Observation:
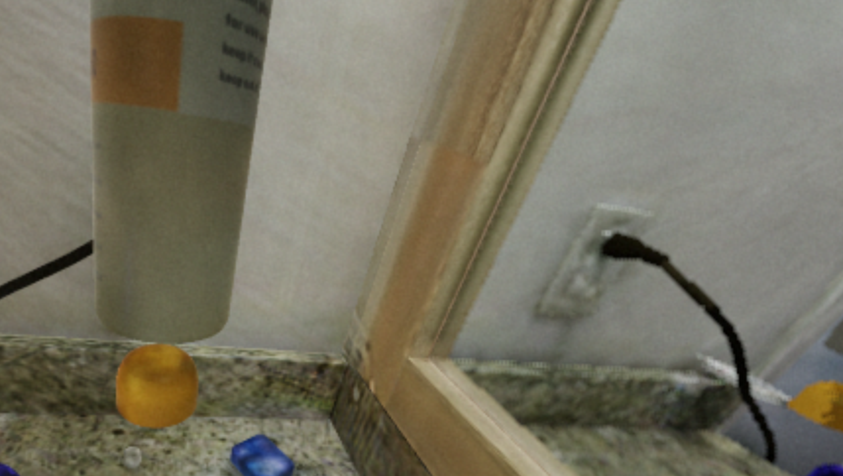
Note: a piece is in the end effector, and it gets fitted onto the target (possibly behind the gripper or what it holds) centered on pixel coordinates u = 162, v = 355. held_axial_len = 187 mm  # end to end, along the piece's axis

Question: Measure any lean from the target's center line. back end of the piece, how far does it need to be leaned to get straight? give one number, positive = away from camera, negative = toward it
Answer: -3°
